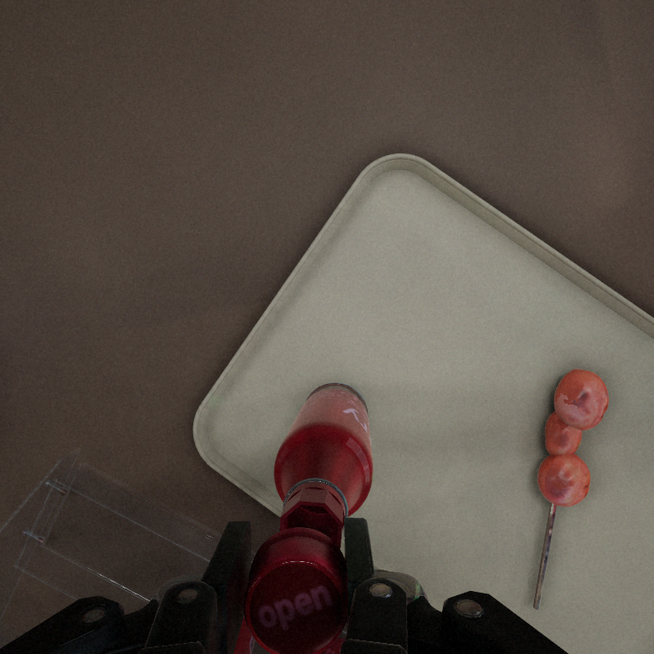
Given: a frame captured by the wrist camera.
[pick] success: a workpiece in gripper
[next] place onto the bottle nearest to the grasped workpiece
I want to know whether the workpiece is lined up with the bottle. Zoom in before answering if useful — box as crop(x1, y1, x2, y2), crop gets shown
crop(170, 414, 410, 654)
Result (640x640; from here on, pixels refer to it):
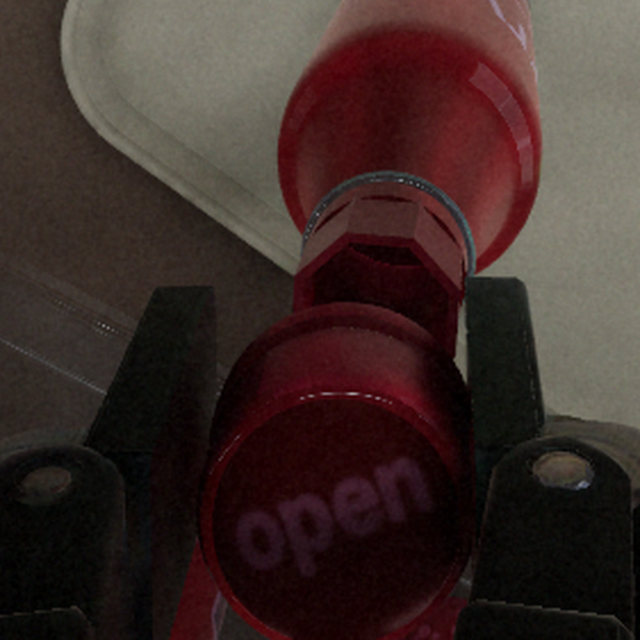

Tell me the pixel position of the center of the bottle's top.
[374, 316]

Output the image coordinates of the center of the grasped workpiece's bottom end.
[344, 432]

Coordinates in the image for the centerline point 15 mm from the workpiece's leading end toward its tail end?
[337, 508]

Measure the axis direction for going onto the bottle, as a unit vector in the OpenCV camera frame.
[0.07, -0.04, 1.00]

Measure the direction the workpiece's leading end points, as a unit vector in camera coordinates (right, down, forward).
[-0.01, 0.01, 1.00]

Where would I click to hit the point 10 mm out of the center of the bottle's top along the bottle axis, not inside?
[366, 352]

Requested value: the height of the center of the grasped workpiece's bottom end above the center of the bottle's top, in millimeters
30.4 mm

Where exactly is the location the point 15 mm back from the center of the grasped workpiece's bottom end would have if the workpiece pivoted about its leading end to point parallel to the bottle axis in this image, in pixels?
[326, 515]

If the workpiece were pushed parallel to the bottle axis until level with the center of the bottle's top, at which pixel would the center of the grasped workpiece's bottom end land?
[372, 308]

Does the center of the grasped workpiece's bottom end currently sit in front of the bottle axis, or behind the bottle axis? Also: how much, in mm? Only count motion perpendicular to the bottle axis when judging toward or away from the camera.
In front, 0.9 mm

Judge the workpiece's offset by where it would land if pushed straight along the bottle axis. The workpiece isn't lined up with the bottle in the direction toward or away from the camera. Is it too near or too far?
Too near

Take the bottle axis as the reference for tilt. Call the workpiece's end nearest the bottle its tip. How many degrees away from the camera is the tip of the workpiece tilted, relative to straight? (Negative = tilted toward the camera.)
4°
